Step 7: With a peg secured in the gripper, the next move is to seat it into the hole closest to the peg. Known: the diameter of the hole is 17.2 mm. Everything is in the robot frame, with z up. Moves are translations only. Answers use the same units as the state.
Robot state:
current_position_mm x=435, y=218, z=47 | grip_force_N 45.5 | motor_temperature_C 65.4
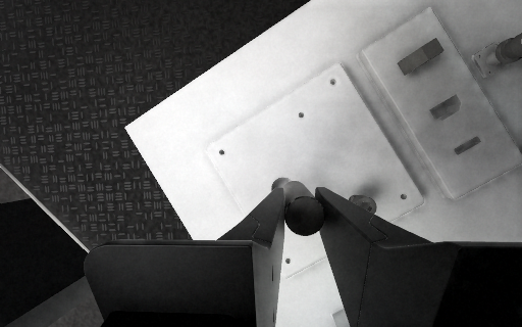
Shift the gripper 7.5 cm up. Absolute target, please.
x=435, y=218, z=122
